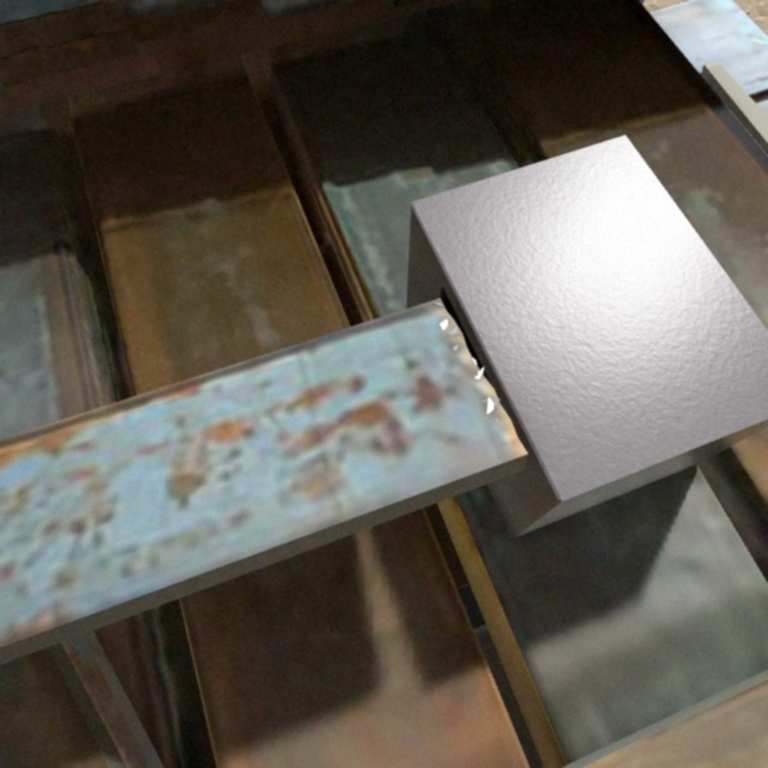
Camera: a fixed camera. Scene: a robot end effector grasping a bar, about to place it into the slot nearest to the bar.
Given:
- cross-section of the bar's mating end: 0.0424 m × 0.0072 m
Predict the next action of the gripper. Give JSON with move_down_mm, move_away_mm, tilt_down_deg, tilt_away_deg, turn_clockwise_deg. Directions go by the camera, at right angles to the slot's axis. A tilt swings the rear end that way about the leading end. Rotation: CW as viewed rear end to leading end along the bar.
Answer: {"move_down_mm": -1.8, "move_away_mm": 14.9, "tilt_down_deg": 1, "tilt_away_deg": 0, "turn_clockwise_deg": 13}
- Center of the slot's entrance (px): (477, 368)
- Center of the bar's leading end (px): (482, 375)
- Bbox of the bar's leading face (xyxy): [442, 295, 534, 468]
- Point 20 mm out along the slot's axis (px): (397, 397)
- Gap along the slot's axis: 3.8 mm
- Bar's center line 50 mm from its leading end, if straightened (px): (249, 459)
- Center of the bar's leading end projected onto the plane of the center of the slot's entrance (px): (499, 369)
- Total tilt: 1 deg
